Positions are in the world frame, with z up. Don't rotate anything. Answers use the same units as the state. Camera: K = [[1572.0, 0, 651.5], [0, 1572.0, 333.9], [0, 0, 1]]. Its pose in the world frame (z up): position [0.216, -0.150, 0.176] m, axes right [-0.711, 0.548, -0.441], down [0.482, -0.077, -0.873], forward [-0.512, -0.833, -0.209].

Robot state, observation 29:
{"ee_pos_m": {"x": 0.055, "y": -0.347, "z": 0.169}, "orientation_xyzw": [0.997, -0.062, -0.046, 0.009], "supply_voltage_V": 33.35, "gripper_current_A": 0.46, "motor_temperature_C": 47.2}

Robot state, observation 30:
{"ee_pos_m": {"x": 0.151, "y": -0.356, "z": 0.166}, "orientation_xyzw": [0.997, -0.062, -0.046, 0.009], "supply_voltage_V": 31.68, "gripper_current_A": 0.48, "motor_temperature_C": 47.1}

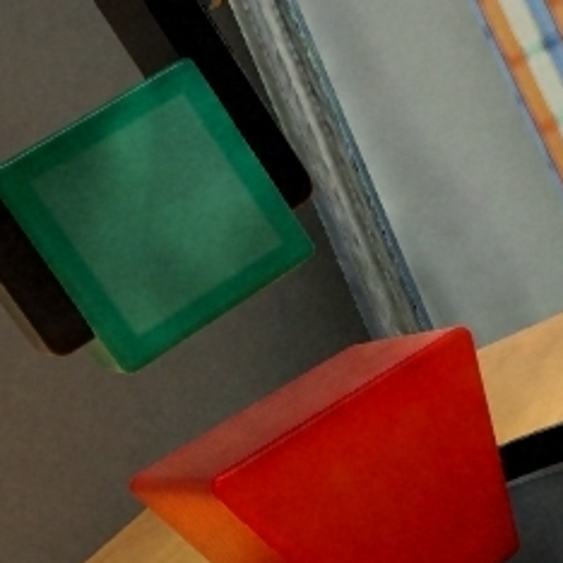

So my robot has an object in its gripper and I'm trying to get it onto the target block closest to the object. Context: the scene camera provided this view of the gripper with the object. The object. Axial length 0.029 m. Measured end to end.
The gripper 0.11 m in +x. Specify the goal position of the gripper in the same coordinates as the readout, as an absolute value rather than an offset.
{"x": 0.261, "y": -0.356, "z": 0.166}
